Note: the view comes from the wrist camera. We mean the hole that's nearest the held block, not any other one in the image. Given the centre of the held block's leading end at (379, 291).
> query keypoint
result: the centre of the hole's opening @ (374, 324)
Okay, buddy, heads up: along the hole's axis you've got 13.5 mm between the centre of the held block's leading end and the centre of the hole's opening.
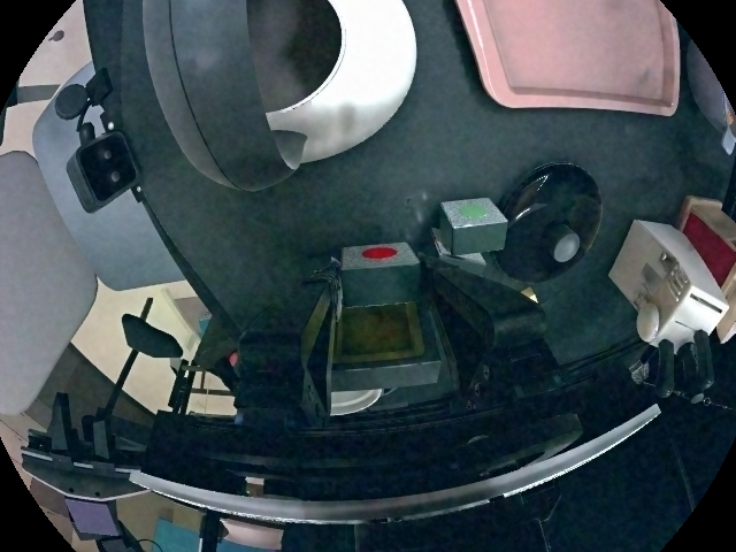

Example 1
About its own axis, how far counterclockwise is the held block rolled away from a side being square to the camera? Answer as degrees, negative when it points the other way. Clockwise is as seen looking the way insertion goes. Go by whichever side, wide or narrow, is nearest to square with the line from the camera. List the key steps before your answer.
Across its leading end, its midline runs from (344, 294) to (414, 288)
Square to the camera, that would run from (344, 293) to (414, 290)
So it's rolled about 5° counterclockwise
Answer: 5
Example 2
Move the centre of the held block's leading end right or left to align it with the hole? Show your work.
Leading end at (379, 291), hole at (374, 324)
Gap along the axis ≈ 13.5 mm
Pushed straight in, it lands at (381, 308)
Its miss has a component of 8.0 px right
Scale that way ≈ 1.78 px/mm
Offset = 8.0 / 1.78 = 4.5 mm
Answer: Left
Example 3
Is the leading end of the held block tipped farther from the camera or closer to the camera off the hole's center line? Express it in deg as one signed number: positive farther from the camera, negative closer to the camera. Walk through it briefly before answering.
If it were straight, the held block would be seen about 47° from end-on
It's seen about 67° from end-on
Its rear end leans 67 - 47 = 20° farther from the camera, so its leading end points closer to the camera
Answer: -20
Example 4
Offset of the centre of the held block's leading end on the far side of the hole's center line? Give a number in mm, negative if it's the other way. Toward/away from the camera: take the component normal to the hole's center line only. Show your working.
Leading end at (379, 291), hole at (374, 324)
Gap along the axis ≈ 13.5 mm
Pushed straight in, it lands at (381, 308)
Its miss has a component of 14.6 px farther from the camera
Scale that way ≈ 1.31 px/mm
Offset = 14.6 / 1.31 = 11.1 mm
Answer: 11.1
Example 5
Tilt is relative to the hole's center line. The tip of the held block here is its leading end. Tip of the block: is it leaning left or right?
Left.
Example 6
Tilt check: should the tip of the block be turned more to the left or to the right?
right
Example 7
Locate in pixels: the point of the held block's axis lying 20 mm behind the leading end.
(378, 256)
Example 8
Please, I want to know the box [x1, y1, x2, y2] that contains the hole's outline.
[336, 296, 416, 356]
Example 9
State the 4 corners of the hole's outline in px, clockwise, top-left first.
(339, 302), (406, 296), (416, 349), (336, 356)
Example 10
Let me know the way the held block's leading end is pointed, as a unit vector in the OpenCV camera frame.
[0.06, 0.94, 0.34]
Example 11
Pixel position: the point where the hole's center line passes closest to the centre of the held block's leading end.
(372, 307)
